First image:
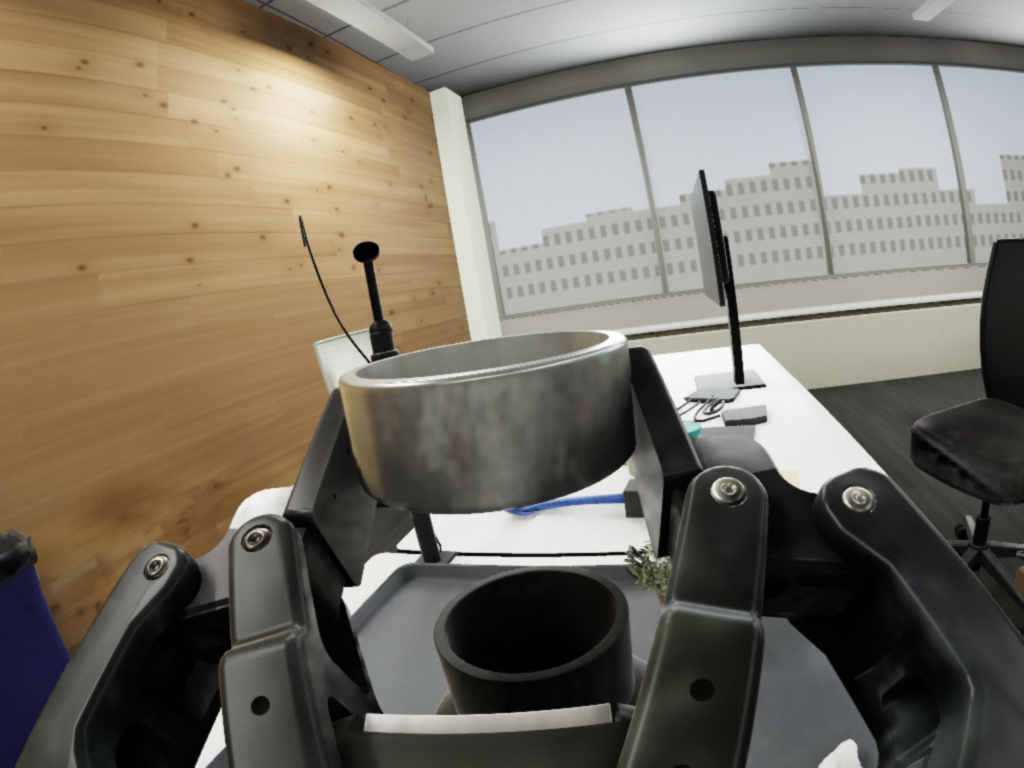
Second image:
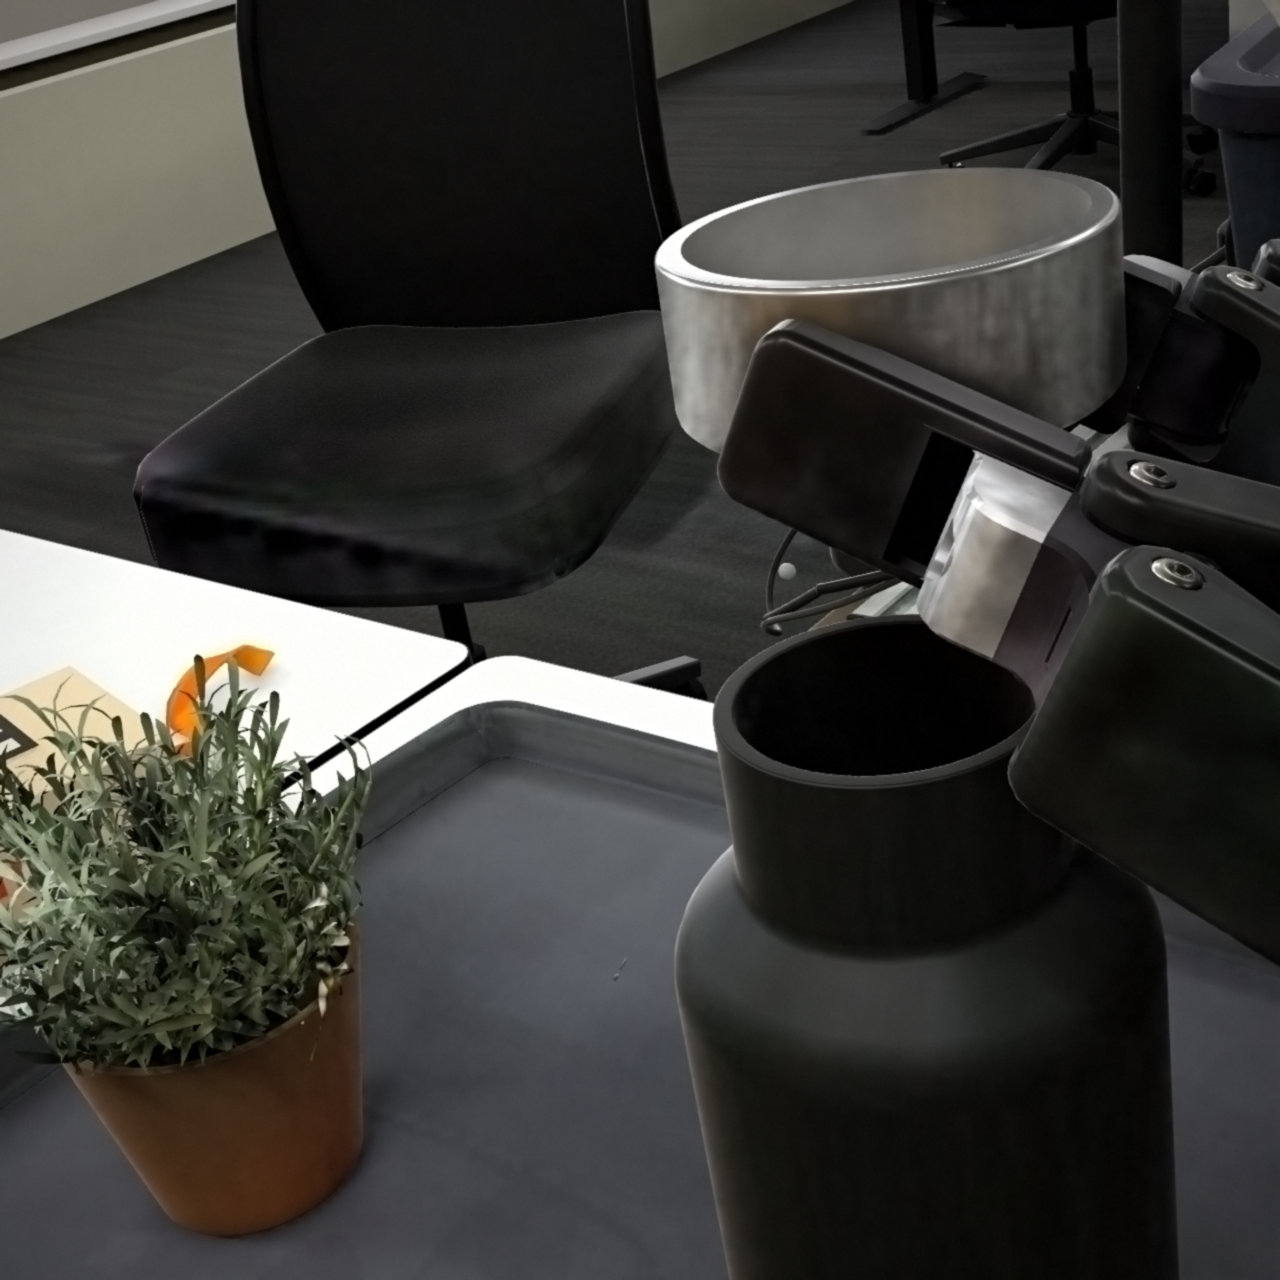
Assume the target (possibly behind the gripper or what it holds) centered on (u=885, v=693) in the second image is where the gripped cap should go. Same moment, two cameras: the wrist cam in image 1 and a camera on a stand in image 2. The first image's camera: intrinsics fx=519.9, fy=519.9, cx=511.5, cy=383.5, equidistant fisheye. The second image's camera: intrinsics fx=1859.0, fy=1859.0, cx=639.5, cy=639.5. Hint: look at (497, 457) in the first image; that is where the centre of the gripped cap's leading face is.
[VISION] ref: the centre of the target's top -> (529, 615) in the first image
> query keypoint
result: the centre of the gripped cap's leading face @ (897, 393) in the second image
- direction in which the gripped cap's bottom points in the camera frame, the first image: [0.14, 0.97, 0.18]
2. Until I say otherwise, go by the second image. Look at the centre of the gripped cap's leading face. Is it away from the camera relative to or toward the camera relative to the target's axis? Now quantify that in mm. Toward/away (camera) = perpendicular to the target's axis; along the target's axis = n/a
2 mm toward
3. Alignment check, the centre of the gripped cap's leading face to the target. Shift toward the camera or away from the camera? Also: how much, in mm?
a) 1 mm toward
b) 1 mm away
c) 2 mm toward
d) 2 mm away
d
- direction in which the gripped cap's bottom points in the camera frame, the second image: [0.15, 0.90, 0.42]
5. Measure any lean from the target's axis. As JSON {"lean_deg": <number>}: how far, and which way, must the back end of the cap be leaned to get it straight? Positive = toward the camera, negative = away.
{"lean_deg": 2}
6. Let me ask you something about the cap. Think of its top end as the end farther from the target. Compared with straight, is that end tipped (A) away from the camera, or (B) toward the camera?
A
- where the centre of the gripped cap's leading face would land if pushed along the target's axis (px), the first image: (531, 629)
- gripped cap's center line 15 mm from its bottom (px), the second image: (887, 277)
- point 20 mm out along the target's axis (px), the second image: (870, 563)
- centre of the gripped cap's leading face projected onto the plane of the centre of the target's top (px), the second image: (928, 694)
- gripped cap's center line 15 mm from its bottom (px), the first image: (486, 386)
